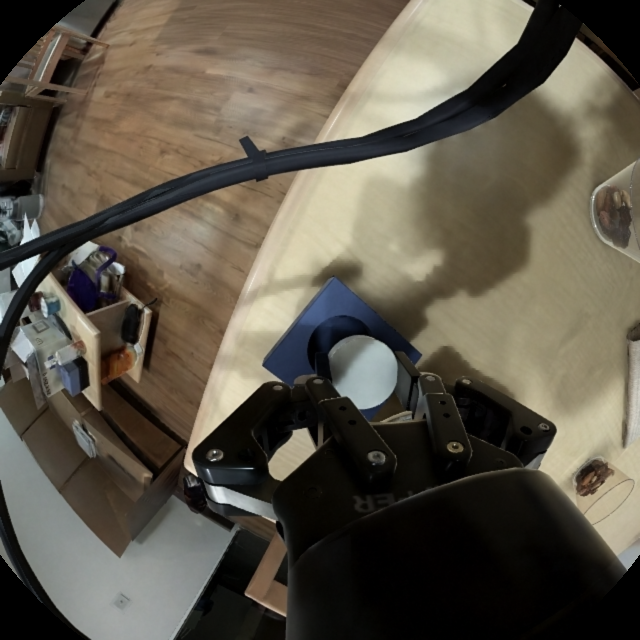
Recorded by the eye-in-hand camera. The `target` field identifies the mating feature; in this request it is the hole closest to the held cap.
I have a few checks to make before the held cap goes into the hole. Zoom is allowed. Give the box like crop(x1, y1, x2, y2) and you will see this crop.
crop(270, 240, 450, 420)
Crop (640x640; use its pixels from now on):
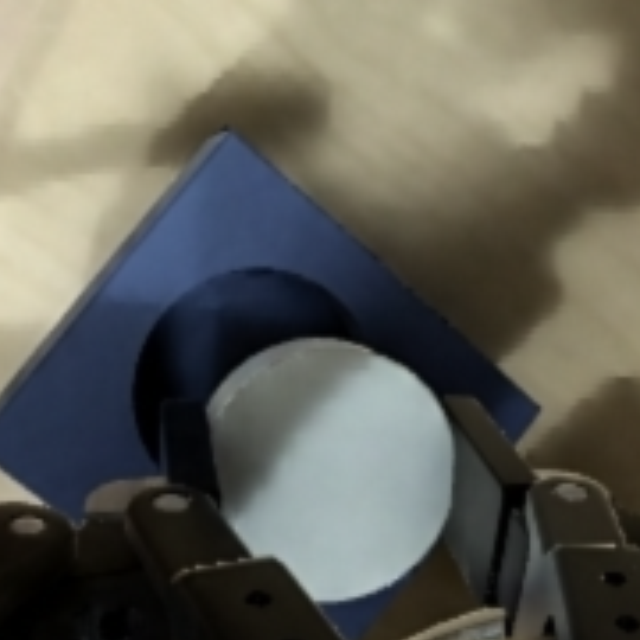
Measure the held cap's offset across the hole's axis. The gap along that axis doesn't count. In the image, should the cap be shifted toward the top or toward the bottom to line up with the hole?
Toward the top
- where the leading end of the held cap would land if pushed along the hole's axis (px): (308,453)
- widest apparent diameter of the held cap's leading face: 242 px
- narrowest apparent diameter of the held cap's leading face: 230 px
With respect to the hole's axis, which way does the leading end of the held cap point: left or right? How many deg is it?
6° right
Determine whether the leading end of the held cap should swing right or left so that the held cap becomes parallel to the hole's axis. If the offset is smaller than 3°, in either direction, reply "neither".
left
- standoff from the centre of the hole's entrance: 4.4 mm
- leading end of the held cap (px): (314,458)
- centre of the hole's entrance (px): (257,392)
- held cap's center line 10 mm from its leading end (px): (324,470)
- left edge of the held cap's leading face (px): (193,461)
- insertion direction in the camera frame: [-0.15, -0.07, 0.99]
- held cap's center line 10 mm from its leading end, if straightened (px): (331,472)
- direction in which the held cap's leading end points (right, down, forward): [-0.03, -0.02, 1.00]
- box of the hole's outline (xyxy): [132, 267, 375, 511]
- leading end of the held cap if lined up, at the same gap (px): (262,397)
